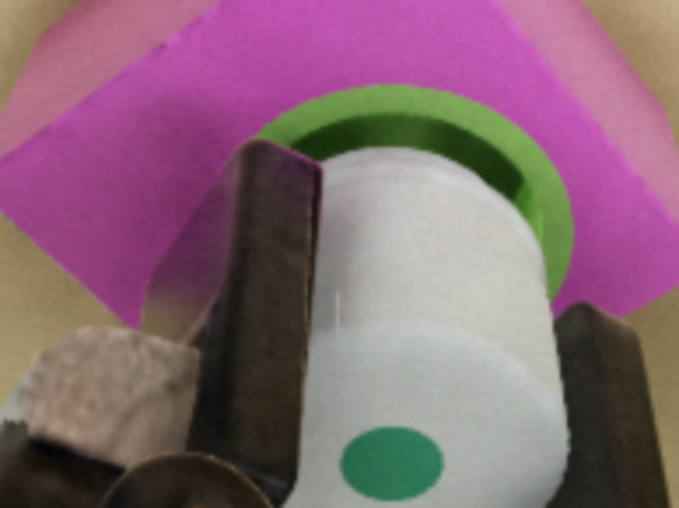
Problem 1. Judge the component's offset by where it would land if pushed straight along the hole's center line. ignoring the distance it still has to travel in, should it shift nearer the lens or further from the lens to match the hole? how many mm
further from the lens, 2.3 mm
